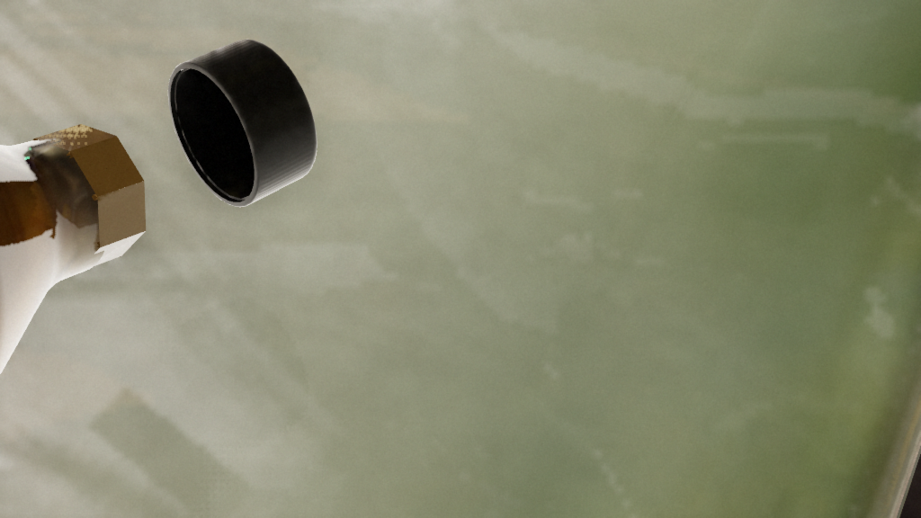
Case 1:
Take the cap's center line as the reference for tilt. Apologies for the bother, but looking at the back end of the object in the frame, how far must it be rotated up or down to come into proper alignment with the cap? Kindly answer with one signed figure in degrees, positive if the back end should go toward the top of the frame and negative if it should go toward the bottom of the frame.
-4.8°
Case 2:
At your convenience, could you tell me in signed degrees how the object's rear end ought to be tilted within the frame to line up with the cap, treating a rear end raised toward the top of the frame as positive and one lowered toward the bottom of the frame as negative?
-4.8°
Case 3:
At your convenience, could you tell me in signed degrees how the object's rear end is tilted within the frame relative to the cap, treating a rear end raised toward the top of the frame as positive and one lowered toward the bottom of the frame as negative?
+4.8°
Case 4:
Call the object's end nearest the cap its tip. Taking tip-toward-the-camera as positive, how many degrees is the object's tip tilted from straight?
-16.2 degrees
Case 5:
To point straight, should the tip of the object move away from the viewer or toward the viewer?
toward
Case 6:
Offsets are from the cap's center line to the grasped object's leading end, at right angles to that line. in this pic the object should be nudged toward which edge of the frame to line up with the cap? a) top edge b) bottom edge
a
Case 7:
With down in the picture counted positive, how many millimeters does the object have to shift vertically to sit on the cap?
-0.7 mm
